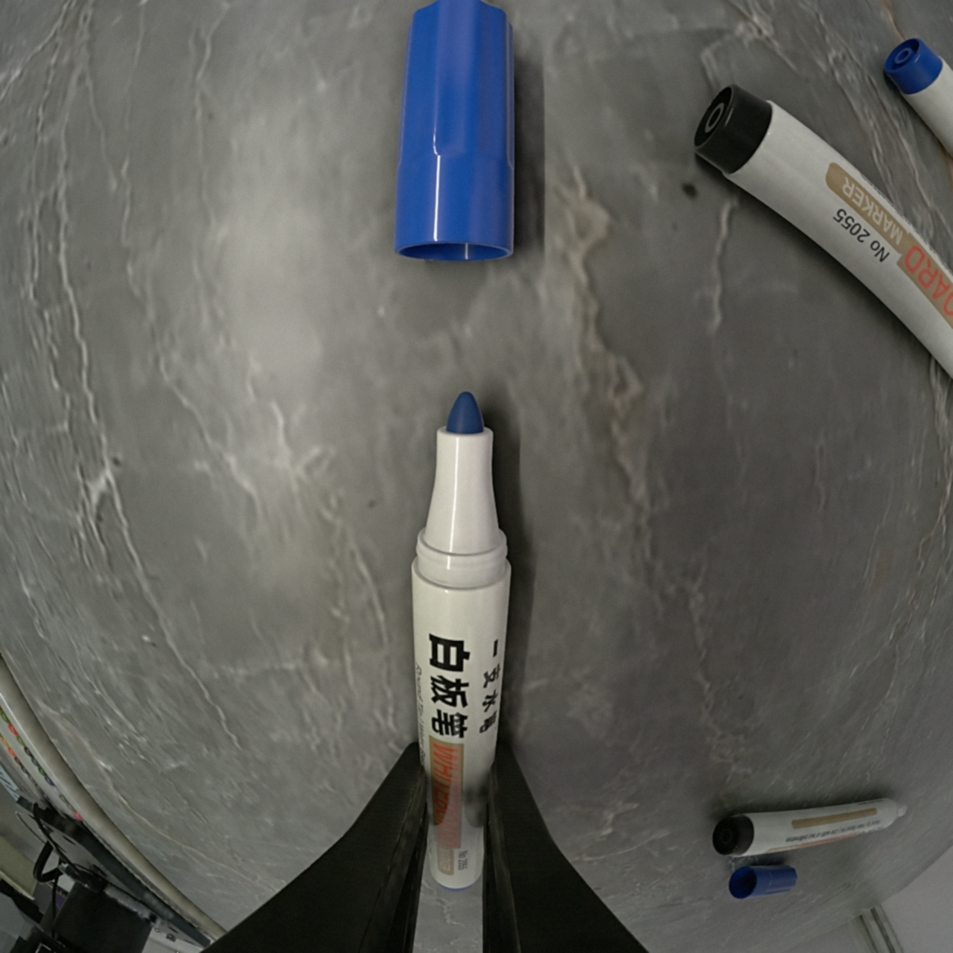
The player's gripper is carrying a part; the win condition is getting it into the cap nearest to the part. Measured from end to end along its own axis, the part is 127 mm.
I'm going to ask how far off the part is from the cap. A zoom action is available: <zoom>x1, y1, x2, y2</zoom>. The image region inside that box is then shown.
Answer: <zoom>300, 160, 730, 590</zoom>
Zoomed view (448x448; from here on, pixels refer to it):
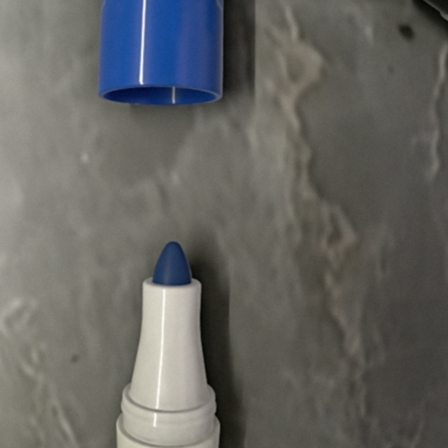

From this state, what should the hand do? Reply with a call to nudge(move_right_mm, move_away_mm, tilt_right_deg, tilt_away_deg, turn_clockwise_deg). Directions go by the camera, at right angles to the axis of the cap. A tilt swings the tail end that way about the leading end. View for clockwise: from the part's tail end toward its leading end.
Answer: nudge(-1.8, 0.1, 1, 0, 0)
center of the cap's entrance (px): (159, 96)
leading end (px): (173, 241)
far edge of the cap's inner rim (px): (160, 104)
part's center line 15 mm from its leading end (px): (169, 361)
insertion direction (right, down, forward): [0.02, -0.95, -0.31]
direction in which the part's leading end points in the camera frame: [0.04, -0.95, -0.31]
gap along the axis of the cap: 16.9 mm
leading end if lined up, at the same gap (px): (157, 240)
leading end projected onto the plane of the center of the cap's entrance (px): (175, 96)
